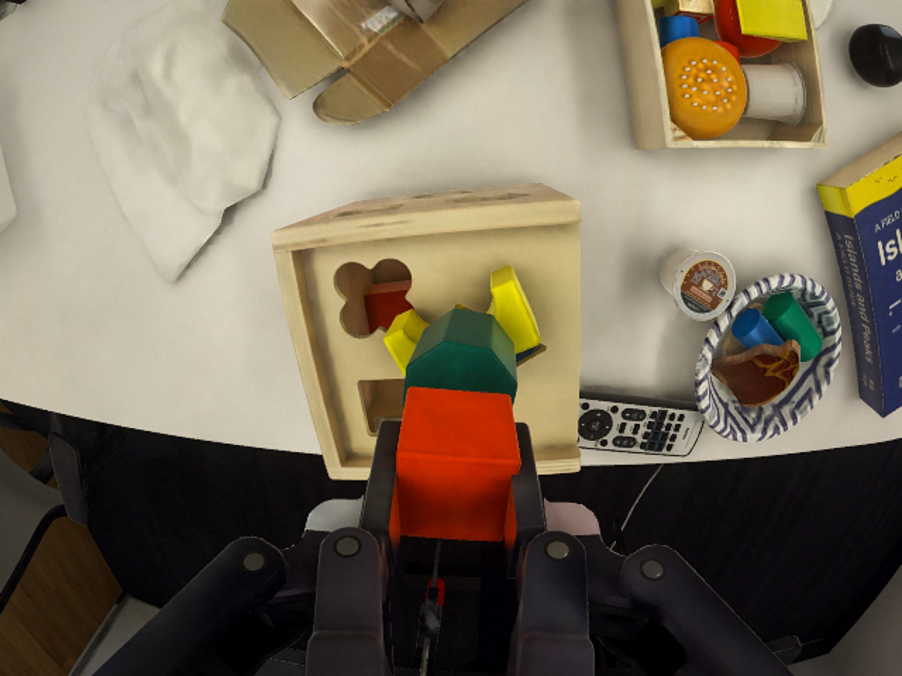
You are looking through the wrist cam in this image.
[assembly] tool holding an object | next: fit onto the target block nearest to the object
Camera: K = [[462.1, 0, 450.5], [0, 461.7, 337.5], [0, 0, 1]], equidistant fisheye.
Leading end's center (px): (455, 431)
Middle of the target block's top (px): (458, 397)
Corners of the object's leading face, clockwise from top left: (407, 384), (510, 392), (496, 471), (405, 465)
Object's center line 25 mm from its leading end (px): (454, 492)
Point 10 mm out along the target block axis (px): (456, 412)
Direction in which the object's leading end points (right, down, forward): [0.02, -0.45, 0.89]
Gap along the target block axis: 23 mm
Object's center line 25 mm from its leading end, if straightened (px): (447, 486)
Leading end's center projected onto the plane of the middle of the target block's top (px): (459, 394)

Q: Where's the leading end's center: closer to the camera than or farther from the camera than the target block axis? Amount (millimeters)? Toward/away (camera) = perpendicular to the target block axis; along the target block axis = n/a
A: Closer, 1 mm

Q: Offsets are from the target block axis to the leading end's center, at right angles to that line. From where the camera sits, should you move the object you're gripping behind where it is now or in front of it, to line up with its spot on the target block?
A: Behind

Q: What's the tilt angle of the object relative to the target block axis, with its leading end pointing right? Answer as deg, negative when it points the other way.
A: -4.1

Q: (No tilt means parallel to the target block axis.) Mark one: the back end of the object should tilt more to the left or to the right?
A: left

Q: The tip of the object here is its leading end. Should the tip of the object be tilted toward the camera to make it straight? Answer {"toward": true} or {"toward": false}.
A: {"toward": false}

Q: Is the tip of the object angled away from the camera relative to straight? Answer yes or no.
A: no

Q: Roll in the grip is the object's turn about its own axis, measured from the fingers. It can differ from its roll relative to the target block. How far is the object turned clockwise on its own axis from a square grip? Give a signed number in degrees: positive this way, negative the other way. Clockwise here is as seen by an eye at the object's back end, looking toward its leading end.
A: 3.8

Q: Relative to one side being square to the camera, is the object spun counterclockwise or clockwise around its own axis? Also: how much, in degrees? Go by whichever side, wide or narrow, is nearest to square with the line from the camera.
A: Clockwise, 4.2 deg
